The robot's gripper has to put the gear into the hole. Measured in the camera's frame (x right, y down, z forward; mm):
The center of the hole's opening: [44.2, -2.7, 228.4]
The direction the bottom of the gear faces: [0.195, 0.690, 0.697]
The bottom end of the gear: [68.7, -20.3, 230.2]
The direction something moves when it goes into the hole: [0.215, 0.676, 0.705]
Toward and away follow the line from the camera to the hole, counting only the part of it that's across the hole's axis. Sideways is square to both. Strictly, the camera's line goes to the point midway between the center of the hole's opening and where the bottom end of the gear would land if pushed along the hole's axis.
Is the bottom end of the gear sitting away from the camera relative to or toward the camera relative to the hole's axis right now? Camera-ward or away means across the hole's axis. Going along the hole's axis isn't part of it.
away
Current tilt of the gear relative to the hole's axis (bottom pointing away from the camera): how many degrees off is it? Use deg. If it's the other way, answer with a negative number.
-1.0
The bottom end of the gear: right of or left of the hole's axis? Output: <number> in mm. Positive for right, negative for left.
24.3
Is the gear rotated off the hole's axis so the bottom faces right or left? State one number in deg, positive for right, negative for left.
-1.1
